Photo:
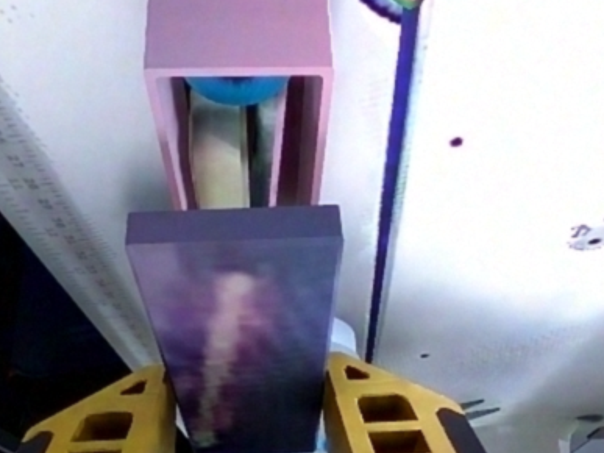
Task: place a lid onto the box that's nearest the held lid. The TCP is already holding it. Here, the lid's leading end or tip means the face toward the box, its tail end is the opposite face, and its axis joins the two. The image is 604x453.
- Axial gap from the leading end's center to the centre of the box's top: 28 mm
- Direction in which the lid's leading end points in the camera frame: [-0.05, -0.88, 0.48]

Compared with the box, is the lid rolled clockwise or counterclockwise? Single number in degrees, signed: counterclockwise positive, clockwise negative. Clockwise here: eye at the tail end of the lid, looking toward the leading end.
1

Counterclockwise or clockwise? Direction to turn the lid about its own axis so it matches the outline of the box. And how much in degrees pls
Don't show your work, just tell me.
1° clockwise
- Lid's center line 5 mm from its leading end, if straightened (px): [247, 371]
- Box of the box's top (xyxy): [142, 67, 332, 315]
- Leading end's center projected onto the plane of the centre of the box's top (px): [245, 250]

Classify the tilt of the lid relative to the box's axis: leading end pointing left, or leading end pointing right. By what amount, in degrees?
1° left
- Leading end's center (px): [247, 352]
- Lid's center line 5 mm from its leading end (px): [247, 370]

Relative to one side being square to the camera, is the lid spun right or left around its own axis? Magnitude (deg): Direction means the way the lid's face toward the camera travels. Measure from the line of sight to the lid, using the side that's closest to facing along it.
2° left
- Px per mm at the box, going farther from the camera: 2.4
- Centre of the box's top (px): [246, 226]
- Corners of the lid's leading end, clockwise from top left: [126, 212], [340, 204], [314, 429], [195, 435]

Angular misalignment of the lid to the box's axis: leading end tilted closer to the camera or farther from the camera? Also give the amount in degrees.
7° farther

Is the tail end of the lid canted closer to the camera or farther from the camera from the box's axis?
Closer

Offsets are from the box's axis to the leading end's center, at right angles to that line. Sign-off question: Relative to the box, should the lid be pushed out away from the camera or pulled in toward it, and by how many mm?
In toward the camera, 10 mm

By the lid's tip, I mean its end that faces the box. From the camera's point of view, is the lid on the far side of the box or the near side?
The far side
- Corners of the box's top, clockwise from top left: [142, 69], [332, 67], [304, 313], [198, 315]
